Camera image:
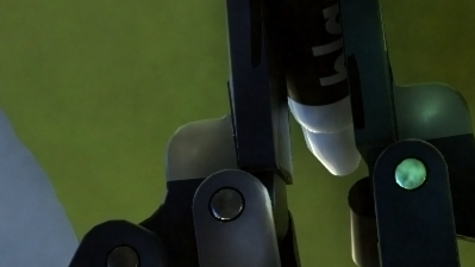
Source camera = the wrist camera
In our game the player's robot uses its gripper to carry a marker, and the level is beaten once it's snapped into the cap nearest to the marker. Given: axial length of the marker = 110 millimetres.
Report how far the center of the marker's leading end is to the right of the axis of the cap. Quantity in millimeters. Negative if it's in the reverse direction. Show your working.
Leading end at [342, 163], cap at [375, 196]
Gap along the axis ≈ 17.8 mm
Pushed straight in, it lands at [351, 209]
Its miss has a component of 26.0 px to the left
Scale that way ≈ 3.75 px/mm
Offset = 26.0 / 3.75 = 6.9 mm
Answer: -6.9
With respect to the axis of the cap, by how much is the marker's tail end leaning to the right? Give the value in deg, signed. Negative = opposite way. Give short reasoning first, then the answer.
Leading end at [342, 163]
30 mm back along its center line: [321, 72]
If it were straight, that would be at [325, 67]
The difference has a component of 5.0 px to the left
At about 4.68 px/mm, that's 5.0 / 4.68 = 1.1 mm
Its tail end leans asin(1.1 / 30) = 2° that way, so its leading end points to the right
Answer: -2
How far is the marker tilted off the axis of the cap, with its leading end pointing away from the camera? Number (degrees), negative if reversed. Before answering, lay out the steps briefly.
If it were straight, the marker would be seen about 44° from end-on
It's seen about 41° from end-on
Its tail end leans 44 - 41 = 3° nearer to the camera, so its leading end points further from the camera
Answer: 3
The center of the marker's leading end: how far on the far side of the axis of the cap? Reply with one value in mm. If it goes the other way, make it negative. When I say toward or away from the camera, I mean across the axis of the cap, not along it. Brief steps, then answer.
Leading end at [342, 163], cap at [375, 196]
Gap along the axis ≈ 17.8 mm
Pushed straight in, it lands at [351, 209]
Its miss has a component of 9.1 px nearer to the camera
Scale that way ≈ 2.87 px/mm
Offset = 9.1 / 2.87 = 3.2 mm
Answer: -3.2
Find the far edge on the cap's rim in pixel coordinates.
[371, 176]
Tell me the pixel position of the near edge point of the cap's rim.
[379, 217]
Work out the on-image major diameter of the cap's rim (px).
54
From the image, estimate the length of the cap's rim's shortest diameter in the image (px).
41
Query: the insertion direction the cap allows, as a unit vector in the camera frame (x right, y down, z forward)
[0.10, 0.69, 0.72]
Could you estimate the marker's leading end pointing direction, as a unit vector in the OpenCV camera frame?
[0.13, 0.65, 0.75]
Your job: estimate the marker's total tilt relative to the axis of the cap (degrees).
3
